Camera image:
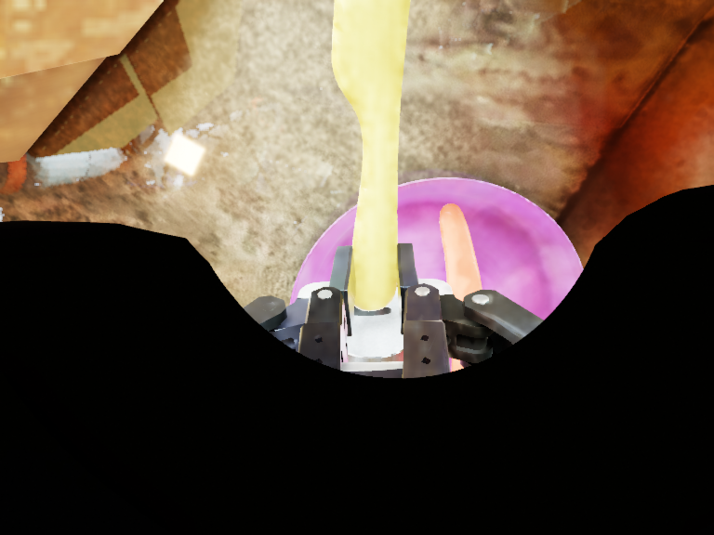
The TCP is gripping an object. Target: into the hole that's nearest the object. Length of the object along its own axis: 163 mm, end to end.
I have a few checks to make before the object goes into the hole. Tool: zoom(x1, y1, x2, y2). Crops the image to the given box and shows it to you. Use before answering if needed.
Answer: zoom(240, 180, 480, 420)
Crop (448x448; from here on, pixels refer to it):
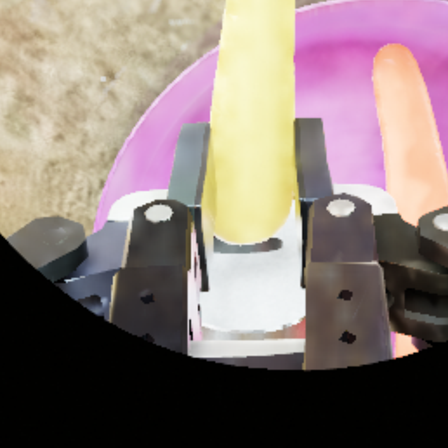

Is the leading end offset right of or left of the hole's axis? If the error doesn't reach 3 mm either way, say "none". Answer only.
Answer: none

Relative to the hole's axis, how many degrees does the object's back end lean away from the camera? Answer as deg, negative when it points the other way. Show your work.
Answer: Leading end at (246, 242)
50 mm back along its center line: (248, 88)
If it were straight, that would be at (264, 95)
The difference has a component of 6.0 px farther from the camera
At about 2.96 px/mm, that's 6.0 / 2.96 = 2.0 mm
Its back end leans asin(2.0 / 50) = 2° that way, so its leading end points closer to the camera
So: 2

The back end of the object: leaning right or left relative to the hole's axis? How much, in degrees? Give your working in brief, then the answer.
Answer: Leading end at (246, 242)
50 mm back along its center line: (248, 88)
If it were straight, that would be at (264, 95)
The difference has a component of 16.7 px left
At about 4.6 px/mm, that's 16.7 / 4.6 = 3.6 mm
Its back end leans asin(3.6 / 50) = 4° that way, so its leading end points right
So: Left, 4°

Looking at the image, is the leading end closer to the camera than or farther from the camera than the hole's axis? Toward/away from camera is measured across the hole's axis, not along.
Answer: Closer

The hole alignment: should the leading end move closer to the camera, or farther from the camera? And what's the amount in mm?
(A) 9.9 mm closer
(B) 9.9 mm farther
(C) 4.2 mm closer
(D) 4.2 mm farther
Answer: B
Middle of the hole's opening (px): (241, 244)
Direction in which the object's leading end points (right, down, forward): [0.02, 0.74, 0.67]
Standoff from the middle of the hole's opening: 13.2 mm
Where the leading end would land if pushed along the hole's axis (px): (242, 273)
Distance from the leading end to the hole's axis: 10.0 mm
